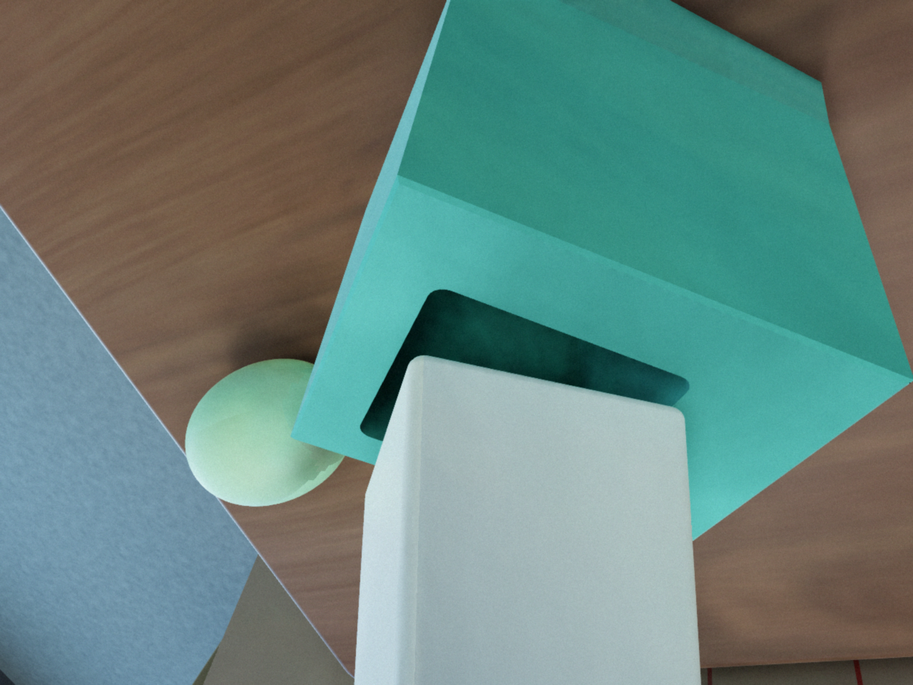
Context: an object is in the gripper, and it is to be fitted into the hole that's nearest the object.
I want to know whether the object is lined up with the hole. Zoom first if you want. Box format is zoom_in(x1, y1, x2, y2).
zoom_in(300, 125, 860, 685)
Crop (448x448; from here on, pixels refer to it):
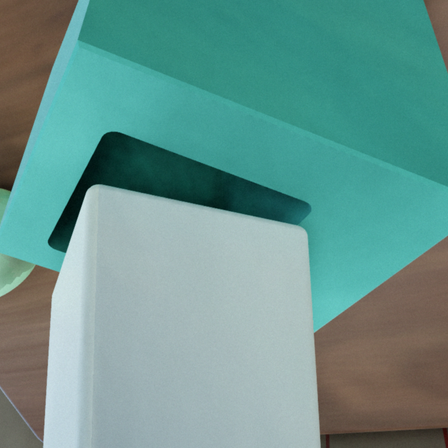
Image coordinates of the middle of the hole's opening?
(169, 227)
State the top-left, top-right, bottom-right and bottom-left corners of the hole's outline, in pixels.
(106, 127), (317, 206), (217, 303), (44, 246)
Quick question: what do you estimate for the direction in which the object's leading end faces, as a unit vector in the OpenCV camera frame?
[0.05, -0.73, 0.68]
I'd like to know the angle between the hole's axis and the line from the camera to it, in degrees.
52
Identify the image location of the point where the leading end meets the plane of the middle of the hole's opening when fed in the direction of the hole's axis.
(172, 234)
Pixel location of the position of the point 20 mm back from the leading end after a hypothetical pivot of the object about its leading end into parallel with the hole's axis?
(159, 368)
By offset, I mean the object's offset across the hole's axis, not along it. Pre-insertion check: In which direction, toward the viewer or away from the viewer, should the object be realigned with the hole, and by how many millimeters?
Toward the viewer, 2.0 mm
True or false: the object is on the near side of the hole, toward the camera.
False
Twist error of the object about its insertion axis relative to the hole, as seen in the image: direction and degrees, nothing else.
counterclockwise 7°
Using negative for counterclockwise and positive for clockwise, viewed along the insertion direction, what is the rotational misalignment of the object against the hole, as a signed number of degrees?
-7°
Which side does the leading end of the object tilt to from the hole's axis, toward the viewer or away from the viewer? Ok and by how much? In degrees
0°
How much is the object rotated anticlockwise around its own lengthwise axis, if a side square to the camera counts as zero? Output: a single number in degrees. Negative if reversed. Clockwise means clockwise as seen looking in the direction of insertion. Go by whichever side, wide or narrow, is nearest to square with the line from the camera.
-17
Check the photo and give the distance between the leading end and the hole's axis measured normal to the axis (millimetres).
2.1
